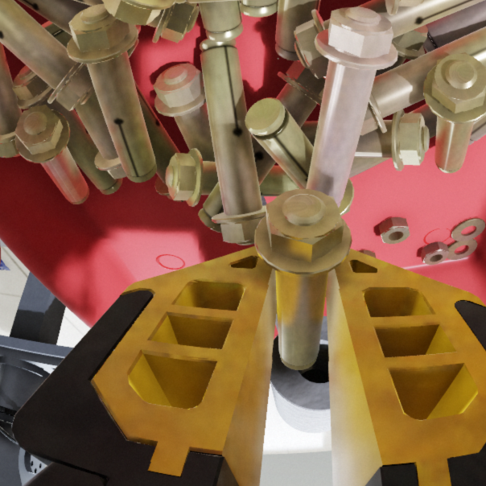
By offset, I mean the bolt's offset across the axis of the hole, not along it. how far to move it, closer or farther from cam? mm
farther, 2.0 mm

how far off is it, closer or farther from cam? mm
closer, 2.0 mm

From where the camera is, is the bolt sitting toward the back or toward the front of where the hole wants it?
front

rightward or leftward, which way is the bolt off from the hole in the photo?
leftward

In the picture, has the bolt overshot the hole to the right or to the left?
It has overshot to the left.

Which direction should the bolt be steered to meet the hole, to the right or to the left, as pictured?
It should be steered to the right.

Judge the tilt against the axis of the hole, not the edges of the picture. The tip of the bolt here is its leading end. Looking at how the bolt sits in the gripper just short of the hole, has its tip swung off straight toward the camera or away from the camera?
Its tip has swung 7.6° toward the camera.

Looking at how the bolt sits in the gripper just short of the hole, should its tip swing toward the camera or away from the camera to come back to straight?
Its tip should swing 7.6° away from the camera.

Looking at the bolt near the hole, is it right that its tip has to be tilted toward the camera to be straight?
No
